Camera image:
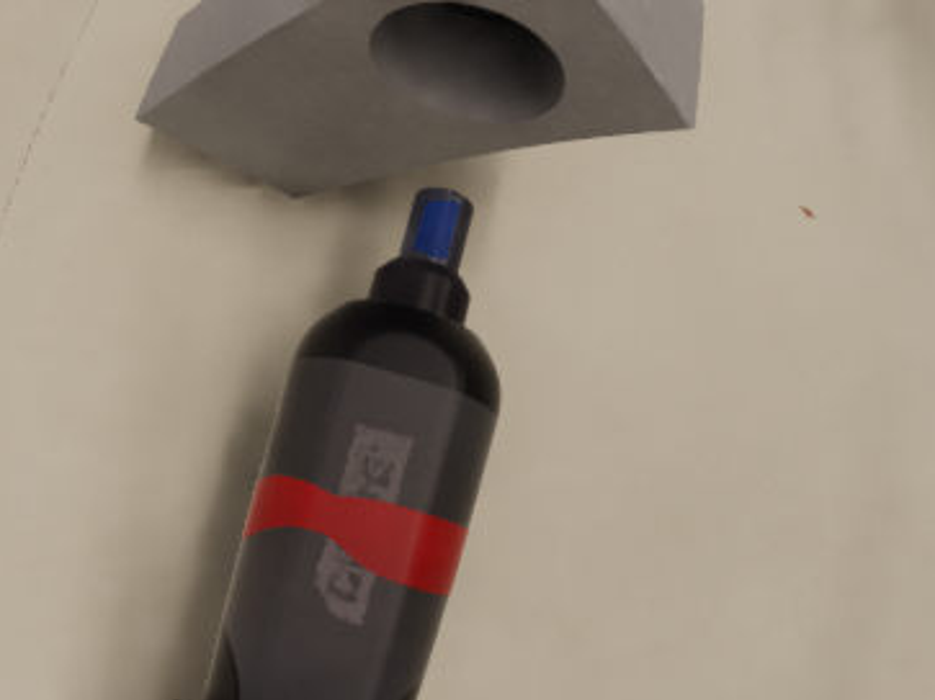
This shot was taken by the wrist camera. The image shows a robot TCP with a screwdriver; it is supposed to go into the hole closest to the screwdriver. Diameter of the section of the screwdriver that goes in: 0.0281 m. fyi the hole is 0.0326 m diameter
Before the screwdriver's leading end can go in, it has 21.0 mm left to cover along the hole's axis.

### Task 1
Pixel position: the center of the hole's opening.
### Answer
(466, 67)
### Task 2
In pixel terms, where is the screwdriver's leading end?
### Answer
(444, 201)
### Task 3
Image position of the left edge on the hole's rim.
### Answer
(368, 43)
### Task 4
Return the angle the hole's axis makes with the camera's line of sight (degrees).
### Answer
52
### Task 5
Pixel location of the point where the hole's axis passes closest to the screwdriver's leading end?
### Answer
(439, 164)
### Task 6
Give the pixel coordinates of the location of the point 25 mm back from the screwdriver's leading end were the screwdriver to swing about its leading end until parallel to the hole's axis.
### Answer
(409, 331)
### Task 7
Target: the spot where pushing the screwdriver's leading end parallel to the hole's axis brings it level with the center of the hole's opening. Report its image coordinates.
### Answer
(469, 109)
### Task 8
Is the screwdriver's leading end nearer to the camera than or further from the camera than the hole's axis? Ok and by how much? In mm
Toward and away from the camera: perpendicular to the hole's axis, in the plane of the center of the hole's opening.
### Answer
12.6 mm further
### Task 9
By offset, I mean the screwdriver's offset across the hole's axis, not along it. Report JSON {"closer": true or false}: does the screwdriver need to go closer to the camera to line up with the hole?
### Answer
{"closer": true}
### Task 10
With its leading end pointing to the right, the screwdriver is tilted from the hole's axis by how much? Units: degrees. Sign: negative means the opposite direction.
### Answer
0
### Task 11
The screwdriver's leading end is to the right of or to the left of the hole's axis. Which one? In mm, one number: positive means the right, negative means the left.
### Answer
2.4
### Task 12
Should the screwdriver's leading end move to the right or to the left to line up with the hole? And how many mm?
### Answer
2.4 mm left
